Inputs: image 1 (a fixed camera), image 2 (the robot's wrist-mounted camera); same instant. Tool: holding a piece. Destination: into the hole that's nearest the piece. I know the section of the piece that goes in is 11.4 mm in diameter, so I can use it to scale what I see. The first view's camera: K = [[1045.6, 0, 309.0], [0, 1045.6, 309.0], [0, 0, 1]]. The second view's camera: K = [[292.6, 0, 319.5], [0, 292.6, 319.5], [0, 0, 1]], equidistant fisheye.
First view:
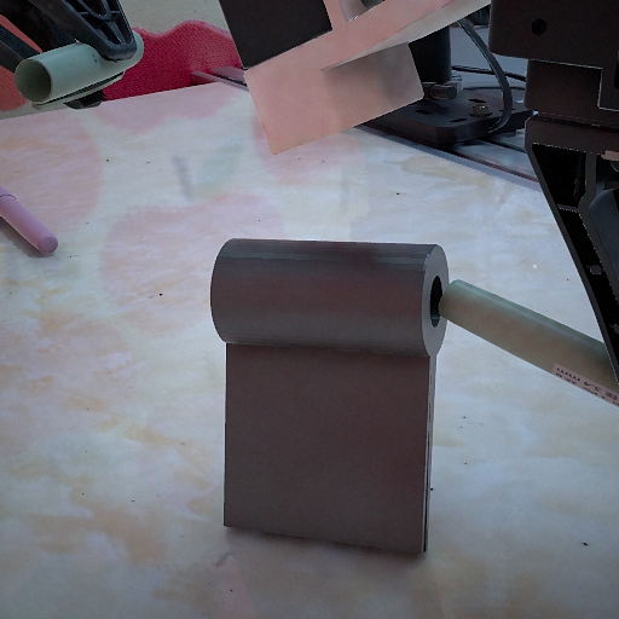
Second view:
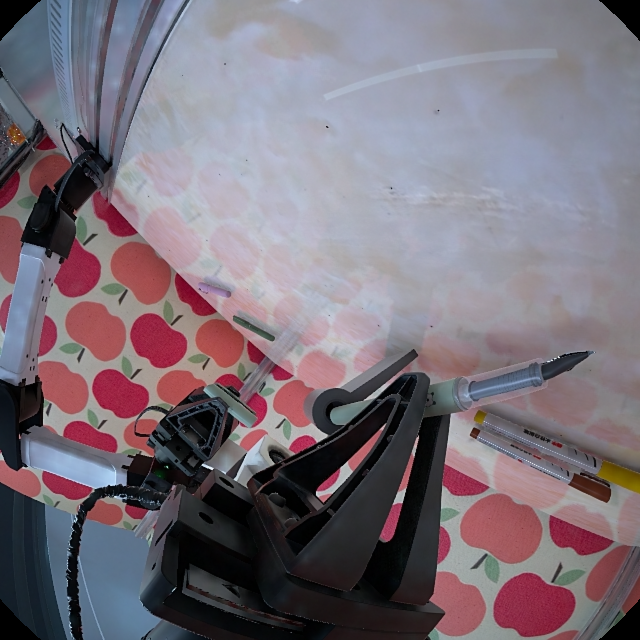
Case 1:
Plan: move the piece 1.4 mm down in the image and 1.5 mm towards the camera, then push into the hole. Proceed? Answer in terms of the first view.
No. That move goes the wrong way. Tilt the piece's tail end 22° up in the image and 4° away from the camera, pivoting on its leading end. Shift the piece 1.4 mm down in the image and 1.5 mm away from the camera. Then slide it straight in.
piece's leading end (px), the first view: x=446, y=295
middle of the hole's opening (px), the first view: x=436, y=301
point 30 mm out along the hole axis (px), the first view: x=564, y=307
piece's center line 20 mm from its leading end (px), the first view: x=522, y=332
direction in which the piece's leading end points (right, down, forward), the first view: [-0.82, -0.42, 0.38]
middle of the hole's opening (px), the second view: x=336, y=412
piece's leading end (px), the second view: x=336, y=416
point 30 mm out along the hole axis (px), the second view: x=349, y=416
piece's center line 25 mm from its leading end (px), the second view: x=364, y=412
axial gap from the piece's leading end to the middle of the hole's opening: 2.7 mm
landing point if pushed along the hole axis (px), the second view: x=335, y=415
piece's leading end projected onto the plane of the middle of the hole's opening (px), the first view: x=434, y=295
